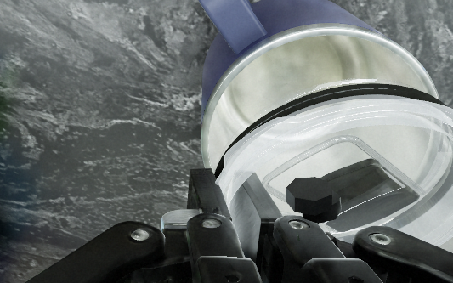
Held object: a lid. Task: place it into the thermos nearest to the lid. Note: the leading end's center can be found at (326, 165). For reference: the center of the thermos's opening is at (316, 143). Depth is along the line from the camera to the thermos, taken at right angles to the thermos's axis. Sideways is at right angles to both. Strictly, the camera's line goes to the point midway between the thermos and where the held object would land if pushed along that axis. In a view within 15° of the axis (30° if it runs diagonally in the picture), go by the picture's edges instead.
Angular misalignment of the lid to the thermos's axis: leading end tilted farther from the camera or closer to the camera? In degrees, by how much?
21 deg closer
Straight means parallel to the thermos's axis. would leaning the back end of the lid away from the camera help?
no
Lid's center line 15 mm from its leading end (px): (339, 197)
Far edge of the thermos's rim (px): (357, 225)
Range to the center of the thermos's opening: 20.7 cm
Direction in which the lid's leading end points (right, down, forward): [0.00, -0.71, 0.71]
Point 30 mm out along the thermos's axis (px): (334, 178)
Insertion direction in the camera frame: [0.14, -0.42, 0.90]
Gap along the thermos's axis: 18.5 mm
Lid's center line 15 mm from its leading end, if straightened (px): (336, 185)
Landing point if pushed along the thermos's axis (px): (316, 144)
